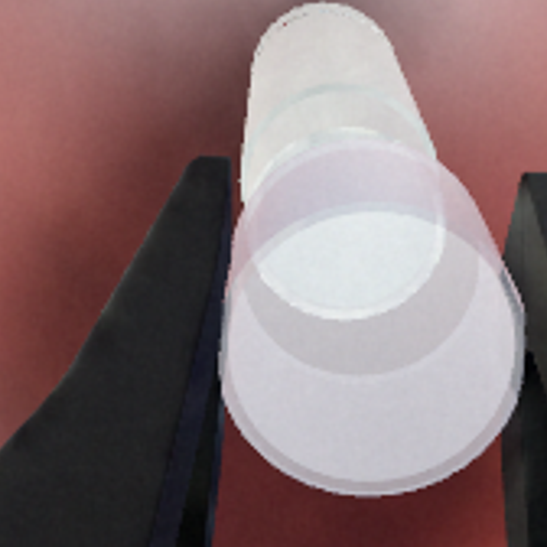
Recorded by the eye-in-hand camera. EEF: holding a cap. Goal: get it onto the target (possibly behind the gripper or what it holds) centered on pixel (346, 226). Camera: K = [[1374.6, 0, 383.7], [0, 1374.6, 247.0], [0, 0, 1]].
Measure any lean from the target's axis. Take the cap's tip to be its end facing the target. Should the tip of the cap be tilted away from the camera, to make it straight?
No
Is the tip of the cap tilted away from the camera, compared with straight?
Yes
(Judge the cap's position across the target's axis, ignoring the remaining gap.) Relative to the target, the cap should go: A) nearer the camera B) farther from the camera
B
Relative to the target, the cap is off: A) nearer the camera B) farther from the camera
A
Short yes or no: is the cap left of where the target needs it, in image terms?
No
